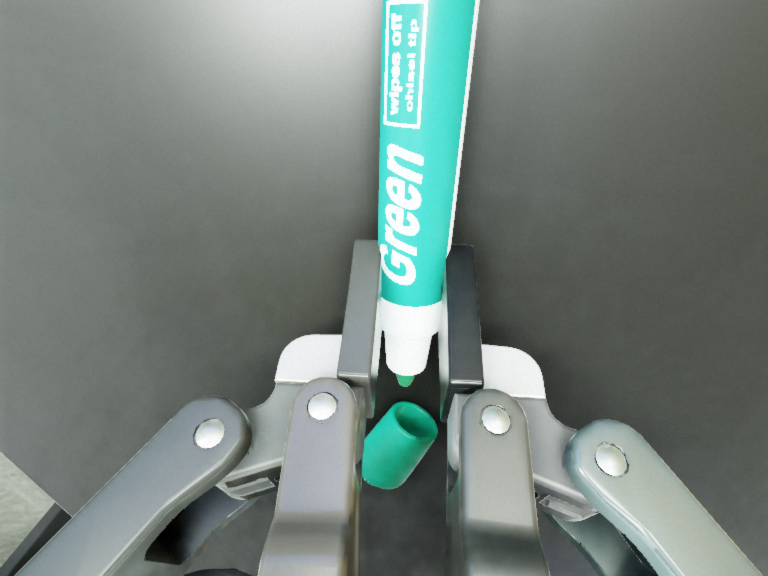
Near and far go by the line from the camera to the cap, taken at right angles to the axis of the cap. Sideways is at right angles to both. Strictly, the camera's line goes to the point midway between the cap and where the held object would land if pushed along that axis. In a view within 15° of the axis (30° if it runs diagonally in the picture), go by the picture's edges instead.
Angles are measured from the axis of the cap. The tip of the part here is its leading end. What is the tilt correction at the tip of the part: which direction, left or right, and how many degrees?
Left, 21°
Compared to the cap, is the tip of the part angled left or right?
Right.
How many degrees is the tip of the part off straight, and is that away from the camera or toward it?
11°, away from the camera
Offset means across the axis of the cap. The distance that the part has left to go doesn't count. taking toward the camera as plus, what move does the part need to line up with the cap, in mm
-5.6 mm
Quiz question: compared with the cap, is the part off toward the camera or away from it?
Toward it
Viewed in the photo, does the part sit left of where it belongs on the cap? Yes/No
Yes
